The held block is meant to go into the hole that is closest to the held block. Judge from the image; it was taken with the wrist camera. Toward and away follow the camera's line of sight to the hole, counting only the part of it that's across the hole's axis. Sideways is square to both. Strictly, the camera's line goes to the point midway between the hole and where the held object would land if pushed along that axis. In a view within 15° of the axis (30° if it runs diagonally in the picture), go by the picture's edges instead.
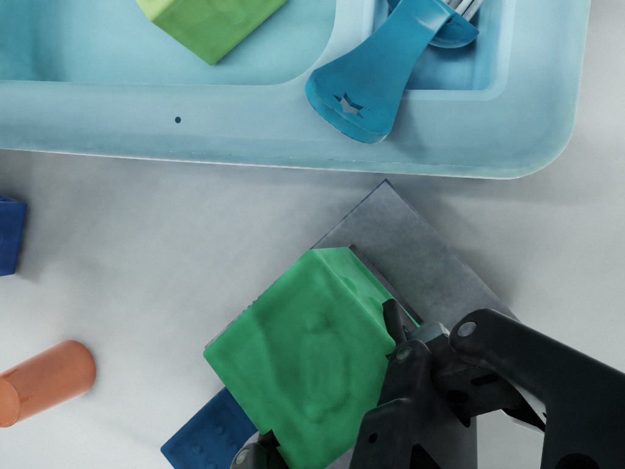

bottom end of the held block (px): (343, 331)
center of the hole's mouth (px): (347, 325)
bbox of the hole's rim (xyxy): [268, 242, 435, 406]
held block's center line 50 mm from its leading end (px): (307, 366)
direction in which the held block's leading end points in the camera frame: [0.30, 0.01, 0.95]
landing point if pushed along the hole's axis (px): (346, 326)
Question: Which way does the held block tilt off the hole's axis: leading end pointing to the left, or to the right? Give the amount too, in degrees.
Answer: right, 6°
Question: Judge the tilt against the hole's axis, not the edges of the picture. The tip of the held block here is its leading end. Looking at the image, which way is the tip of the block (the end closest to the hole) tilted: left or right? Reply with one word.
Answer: right
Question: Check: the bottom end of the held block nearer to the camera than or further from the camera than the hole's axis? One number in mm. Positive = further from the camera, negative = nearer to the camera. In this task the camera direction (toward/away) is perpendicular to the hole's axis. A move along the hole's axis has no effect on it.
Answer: 0.4
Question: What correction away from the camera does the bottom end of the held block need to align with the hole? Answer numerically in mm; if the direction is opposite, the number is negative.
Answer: -0.4
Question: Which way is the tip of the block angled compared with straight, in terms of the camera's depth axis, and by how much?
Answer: Away from the camera, 2°
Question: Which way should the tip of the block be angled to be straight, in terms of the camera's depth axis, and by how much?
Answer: Toward the camera, 2°
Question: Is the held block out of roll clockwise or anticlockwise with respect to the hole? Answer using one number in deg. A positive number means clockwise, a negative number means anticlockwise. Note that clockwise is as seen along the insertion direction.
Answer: -1
